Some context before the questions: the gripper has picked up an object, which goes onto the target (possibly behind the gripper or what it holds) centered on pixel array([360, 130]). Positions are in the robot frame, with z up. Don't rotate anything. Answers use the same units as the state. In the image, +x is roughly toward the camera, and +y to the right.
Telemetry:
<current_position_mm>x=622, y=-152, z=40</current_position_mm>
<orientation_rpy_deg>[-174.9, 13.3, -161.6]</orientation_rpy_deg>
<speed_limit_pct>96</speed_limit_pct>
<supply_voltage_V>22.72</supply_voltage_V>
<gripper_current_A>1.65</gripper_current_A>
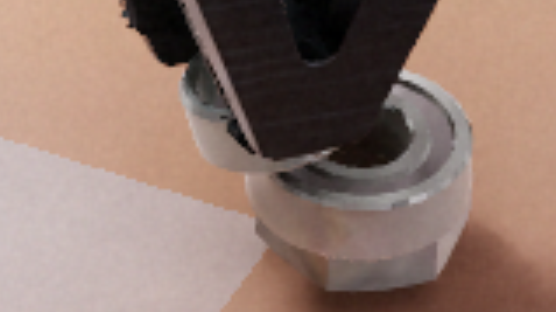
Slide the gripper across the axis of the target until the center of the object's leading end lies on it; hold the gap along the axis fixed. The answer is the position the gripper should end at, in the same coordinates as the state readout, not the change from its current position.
x=619, y=-145, z=40
